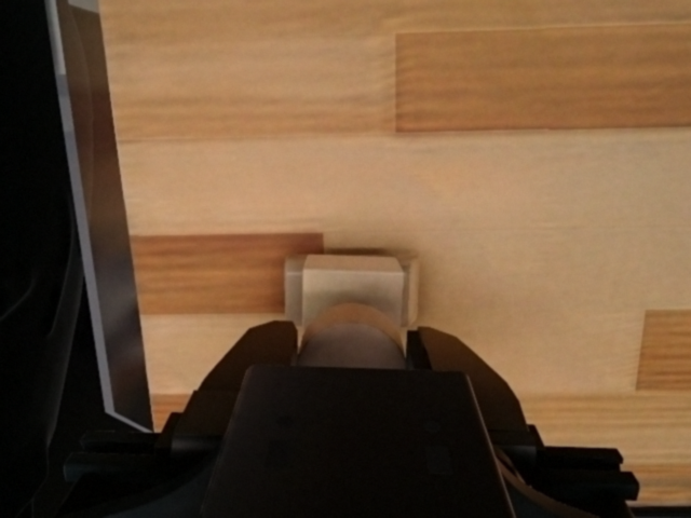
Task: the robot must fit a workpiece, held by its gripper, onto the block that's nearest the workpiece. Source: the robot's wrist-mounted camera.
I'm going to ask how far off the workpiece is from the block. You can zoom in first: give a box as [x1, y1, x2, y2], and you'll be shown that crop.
[280, 190, 510, 420]
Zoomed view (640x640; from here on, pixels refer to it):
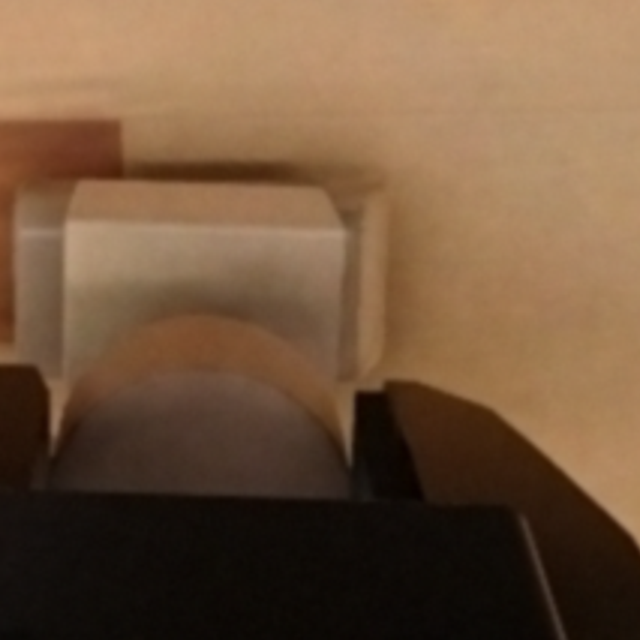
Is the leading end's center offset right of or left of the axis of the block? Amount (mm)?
0.4 mm right
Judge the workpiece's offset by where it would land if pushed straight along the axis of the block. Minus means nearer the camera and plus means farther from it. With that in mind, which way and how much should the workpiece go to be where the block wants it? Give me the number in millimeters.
-2.2 mm
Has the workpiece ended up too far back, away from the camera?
Yes
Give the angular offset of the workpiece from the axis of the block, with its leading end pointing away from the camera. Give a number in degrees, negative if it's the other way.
2
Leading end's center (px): [200, 448]
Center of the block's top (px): [200, 357]
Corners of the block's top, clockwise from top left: [62, 217], [348, 228], [333, 491], [60, 480]
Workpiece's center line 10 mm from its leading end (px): [199, 493]
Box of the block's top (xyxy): [60, 217, 348, 491]
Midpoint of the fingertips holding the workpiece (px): [199, 471]
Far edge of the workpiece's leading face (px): [193, 577]
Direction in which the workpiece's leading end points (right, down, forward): [0.01, -0.24, 0.97]
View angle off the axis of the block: 22°
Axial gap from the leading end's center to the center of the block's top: 17.5 mm
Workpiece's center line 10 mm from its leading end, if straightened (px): [197, 496]
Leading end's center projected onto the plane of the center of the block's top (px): [203, 377]
